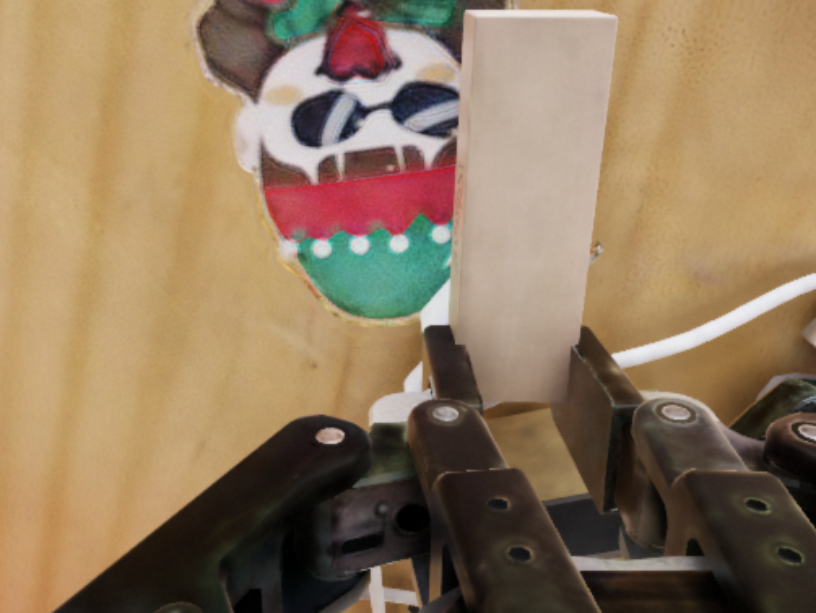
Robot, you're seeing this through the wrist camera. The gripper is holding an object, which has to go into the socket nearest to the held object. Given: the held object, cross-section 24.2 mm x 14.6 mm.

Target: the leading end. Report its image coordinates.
(505, 384)
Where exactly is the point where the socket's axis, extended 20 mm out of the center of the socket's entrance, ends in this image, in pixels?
(587, 447)
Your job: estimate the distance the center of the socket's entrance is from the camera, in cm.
19.0 cm
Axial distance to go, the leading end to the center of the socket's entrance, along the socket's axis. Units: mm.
36.9 mm
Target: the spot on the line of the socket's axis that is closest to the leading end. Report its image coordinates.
(577, 378)
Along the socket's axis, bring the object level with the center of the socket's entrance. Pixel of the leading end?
(532, 525)
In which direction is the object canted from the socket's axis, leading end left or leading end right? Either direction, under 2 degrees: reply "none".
Left
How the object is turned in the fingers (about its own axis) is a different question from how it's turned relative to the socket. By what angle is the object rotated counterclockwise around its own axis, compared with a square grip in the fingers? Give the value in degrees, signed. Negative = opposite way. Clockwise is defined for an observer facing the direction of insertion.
-0.3
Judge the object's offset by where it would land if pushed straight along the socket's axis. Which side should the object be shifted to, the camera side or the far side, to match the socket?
The camera side, 1.4 mm.
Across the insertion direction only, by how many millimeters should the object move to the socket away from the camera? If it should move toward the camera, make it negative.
-1.4 mm
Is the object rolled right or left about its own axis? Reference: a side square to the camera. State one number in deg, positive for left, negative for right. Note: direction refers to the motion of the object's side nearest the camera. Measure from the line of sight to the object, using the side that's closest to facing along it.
-12.5
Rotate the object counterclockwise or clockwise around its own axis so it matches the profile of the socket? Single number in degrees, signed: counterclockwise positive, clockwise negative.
-0.7
